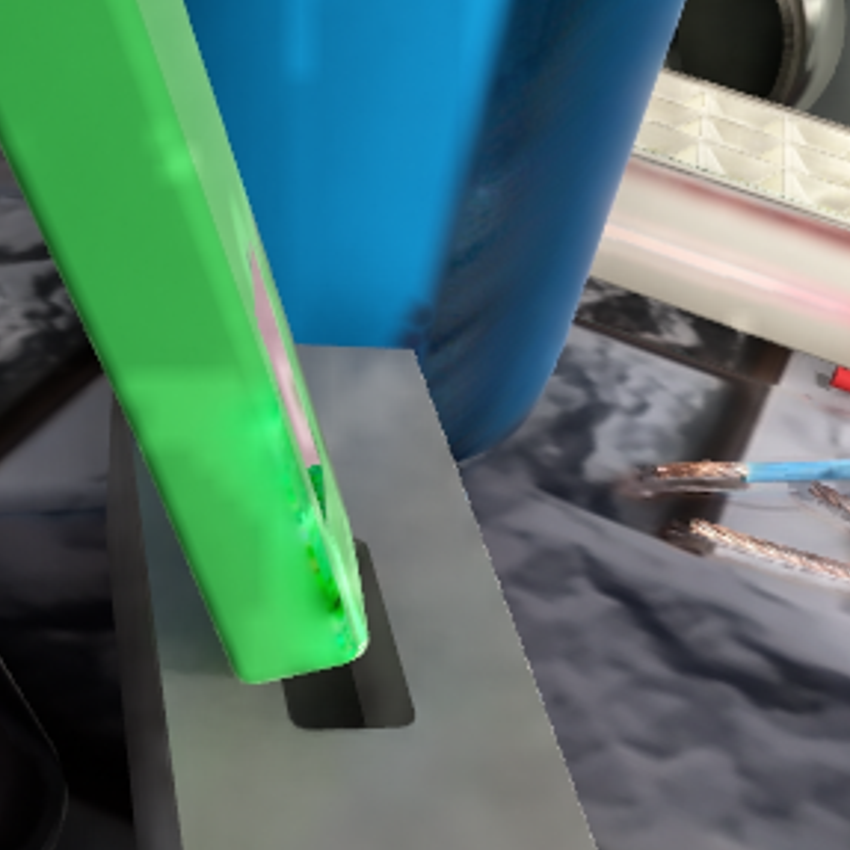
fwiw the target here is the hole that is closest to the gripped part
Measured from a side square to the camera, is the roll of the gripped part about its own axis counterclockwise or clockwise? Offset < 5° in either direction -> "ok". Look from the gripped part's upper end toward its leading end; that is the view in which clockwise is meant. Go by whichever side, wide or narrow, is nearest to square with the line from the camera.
Clockwise
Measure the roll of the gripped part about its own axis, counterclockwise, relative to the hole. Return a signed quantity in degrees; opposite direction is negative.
-6
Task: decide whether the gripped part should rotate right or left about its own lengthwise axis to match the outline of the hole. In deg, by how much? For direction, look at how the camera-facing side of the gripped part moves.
Right, 6°
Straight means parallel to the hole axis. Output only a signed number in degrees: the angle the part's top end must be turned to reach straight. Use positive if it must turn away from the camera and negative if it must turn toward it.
5
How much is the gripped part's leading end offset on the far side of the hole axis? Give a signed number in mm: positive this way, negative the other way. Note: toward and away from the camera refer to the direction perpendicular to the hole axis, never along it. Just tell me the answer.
-4
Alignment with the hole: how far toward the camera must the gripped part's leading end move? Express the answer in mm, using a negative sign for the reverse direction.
-4
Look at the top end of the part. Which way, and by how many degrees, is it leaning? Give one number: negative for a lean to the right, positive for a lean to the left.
+23°
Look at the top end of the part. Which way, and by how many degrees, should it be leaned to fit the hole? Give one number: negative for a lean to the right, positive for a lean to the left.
-23°
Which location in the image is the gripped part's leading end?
[312, 631]
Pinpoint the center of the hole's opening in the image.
[331, 626]
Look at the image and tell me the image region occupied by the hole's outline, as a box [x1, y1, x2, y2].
[252, 536, 419, 730]
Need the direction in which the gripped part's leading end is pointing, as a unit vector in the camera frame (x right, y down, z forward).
[0.24, 0.65, 0.73]
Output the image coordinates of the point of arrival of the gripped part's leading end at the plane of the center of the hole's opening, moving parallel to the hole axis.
[308, 651]
